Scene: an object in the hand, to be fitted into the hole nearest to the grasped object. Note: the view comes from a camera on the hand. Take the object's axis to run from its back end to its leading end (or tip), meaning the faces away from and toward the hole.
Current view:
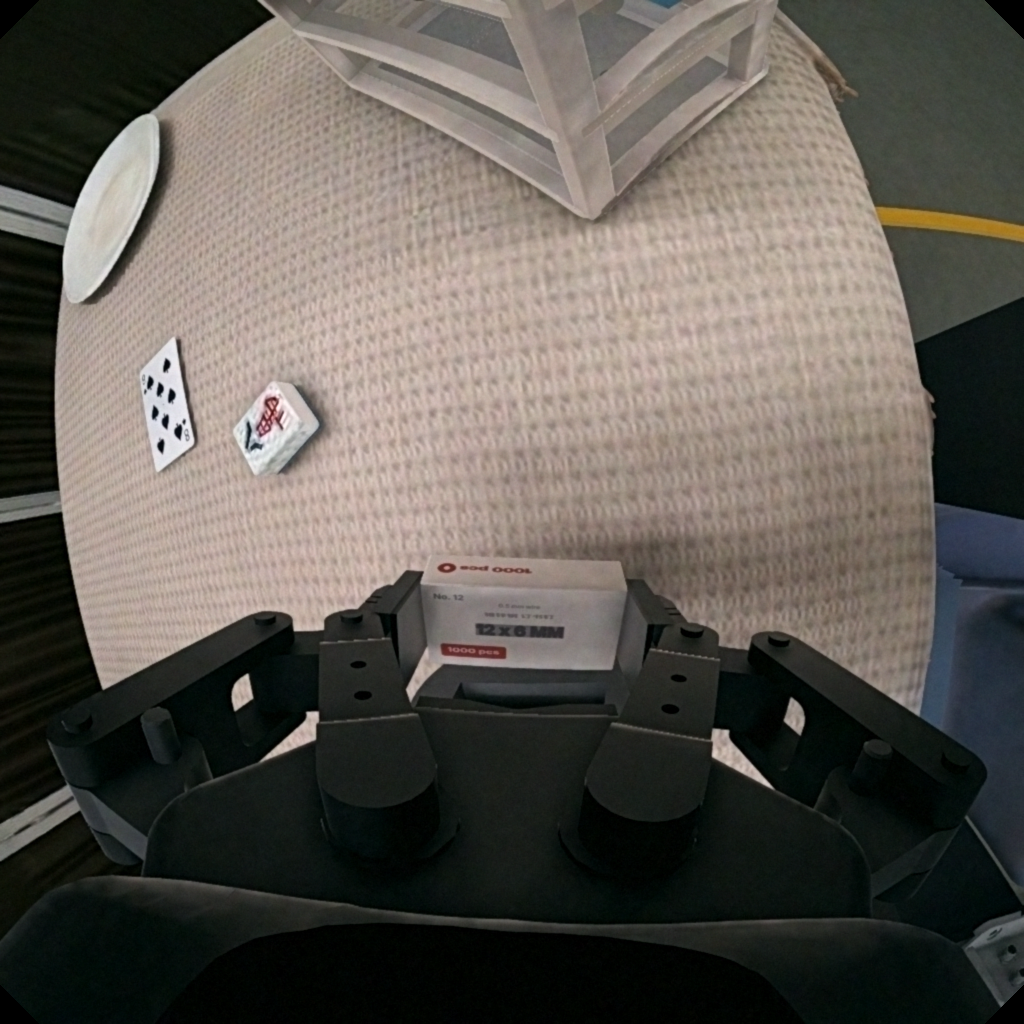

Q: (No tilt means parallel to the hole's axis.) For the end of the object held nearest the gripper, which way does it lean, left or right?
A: right
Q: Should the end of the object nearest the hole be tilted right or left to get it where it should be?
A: right
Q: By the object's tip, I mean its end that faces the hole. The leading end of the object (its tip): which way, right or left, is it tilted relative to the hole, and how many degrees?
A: Left, 10°
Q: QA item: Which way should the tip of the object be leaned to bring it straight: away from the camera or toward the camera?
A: The tip should be leaned 10° toward the camera.
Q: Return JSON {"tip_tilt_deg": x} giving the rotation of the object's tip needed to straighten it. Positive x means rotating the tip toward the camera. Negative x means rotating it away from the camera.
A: {"tip_tilt_deg": 10}
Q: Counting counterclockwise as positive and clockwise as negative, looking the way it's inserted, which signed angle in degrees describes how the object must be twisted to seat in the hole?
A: -10°
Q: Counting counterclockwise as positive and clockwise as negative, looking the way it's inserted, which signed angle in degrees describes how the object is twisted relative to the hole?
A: 10°
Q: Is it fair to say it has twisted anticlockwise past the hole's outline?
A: Yes
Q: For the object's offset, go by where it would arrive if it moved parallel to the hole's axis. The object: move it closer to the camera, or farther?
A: Farther
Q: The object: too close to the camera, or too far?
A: Too close
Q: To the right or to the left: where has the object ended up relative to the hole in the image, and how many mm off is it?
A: To the right, 2 mm
